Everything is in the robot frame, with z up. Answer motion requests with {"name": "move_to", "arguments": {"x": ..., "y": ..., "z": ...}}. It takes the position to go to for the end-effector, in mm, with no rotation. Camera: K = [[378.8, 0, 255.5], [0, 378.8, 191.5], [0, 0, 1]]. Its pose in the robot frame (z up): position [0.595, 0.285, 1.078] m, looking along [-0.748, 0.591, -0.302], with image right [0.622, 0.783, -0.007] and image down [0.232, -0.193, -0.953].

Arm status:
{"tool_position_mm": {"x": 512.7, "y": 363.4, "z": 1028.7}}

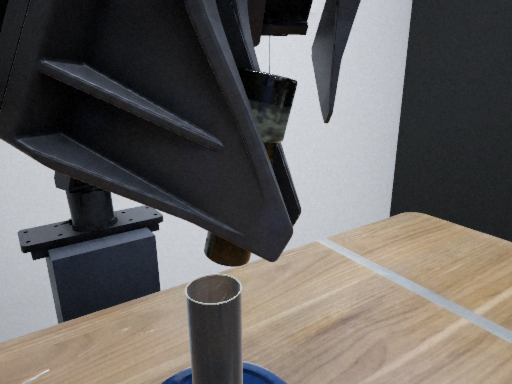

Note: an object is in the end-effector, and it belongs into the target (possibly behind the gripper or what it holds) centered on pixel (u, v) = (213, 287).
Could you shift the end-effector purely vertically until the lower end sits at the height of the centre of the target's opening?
{"name": "move_to", "arguments": {"x": 512.7, "y": 363.4, "z": 1019.2}}
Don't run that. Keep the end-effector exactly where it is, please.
{"name": "move_to", "arguments": {"x": 512.7, "y": 363.4, "z": 1028.7}}
